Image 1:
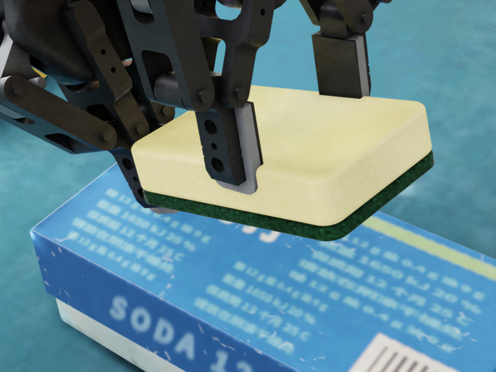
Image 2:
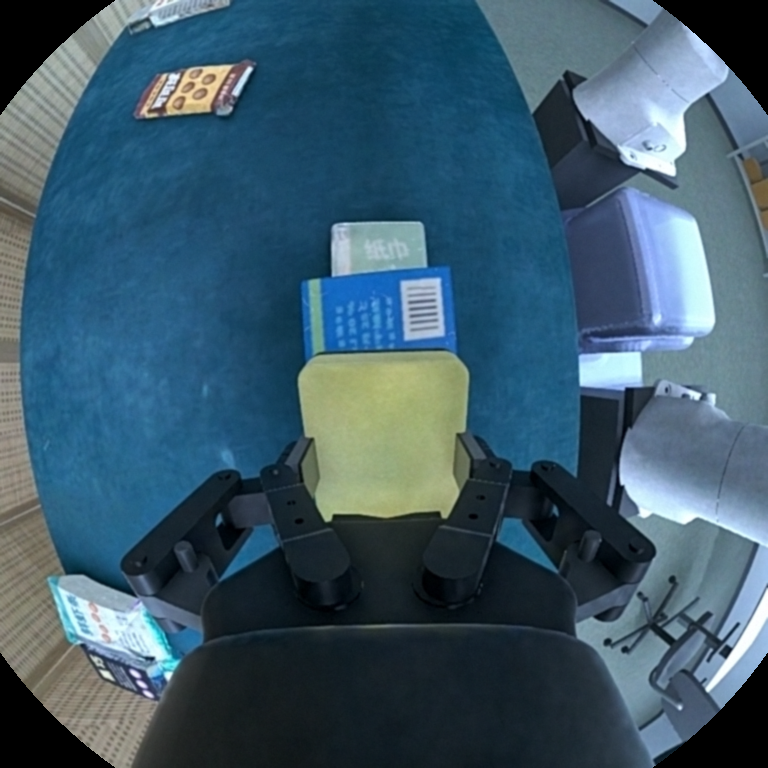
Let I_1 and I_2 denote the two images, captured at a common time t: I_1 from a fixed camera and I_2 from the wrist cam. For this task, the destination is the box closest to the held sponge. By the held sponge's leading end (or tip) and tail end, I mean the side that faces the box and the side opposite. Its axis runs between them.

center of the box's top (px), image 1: [280, 257]
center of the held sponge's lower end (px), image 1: [285, 182]
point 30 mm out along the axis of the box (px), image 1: [277, 205]
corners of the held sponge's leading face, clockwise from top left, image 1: [138, 203], [246, 133], [442, 160], [335, 245]
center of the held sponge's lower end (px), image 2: [385, 448]
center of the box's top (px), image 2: [389, 434]
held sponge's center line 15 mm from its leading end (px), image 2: [386, 463]
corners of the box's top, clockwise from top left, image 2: [300, 273], [450, 266], [463, 561], [333, 578]
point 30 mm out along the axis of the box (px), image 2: [395, 444]
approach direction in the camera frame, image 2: [-0.10, -0.05, 0.99]
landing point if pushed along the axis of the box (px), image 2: [379, 434]
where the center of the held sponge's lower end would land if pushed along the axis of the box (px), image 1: [290, 249]
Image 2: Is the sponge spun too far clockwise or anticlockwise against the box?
clockwise
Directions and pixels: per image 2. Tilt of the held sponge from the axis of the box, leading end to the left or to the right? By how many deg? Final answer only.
5 degrees right
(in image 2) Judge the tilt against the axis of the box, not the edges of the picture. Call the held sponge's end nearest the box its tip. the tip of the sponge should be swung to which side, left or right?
left
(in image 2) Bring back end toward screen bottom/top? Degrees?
Toward screen top, 16°
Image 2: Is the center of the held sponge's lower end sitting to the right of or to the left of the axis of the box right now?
left
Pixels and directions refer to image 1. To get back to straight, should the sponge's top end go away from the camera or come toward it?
Toward
